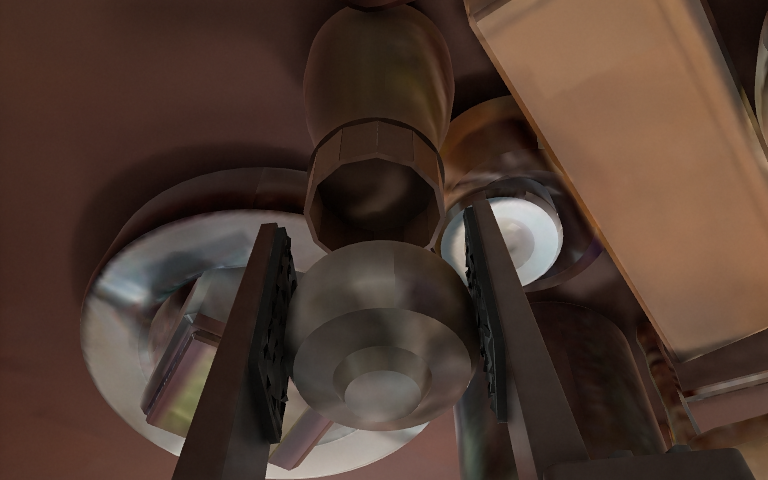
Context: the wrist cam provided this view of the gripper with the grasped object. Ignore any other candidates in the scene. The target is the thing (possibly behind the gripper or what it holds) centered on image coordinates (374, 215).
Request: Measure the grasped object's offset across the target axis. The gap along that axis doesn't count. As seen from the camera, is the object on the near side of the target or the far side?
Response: far
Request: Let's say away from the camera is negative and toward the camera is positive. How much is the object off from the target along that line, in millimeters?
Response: -6.2 mm
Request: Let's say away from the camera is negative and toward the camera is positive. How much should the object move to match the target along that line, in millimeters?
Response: +6.2 mm
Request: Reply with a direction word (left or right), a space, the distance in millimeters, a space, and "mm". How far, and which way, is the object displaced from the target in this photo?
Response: right 2.1 mm
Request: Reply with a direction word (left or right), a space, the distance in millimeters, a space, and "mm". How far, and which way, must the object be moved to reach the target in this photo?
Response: left 2.1 mm
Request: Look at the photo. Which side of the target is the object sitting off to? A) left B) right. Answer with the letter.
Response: B
